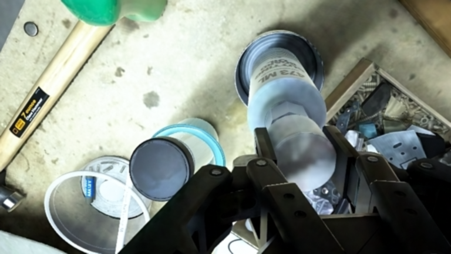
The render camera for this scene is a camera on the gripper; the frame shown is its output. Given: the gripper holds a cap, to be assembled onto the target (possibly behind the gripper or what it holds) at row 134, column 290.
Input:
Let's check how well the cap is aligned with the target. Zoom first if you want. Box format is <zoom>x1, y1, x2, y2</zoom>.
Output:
<zoom>240, 80, 340, 180</zoom>
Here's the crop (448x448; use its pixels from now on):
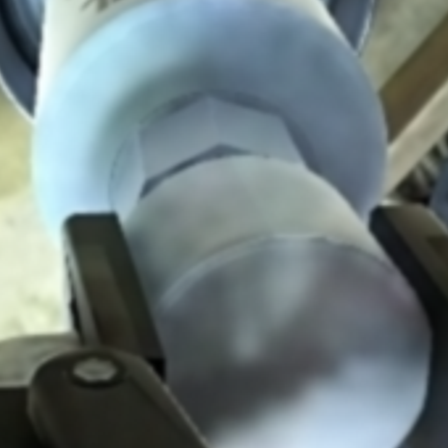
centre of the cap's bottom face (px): (235, 278)
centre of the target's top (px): (226, 244)
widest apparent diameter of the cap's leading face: 266 px
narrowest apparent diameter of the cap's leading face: 234 px
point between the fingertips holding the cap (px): (235, 279)
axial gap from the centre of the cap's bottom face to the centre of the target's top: 6.0 mm
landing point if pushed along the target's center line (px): (230, 258)
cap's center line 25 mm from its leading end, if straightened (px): (259, 376)
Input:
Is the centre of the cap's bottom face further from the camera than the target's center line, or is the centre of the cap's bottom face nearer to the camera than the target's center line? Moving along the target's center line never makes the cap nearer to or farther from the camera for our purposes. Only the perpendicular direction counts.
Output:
further
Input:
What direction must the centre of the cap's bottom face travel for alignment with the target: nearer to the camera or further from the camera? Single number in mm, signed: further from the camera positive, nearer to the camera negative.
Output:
-2.0
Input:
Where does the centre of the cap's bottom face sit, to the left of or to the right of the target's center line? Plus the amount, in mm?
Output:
right, 0.1 mm
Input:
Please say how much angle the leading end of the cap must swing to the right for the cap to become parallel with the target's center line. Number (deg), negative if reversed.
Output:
5.6
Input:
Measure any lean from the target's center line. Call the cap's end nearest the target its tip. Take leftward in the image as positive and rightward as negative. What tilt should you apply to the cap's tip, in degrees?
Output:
-5.6°
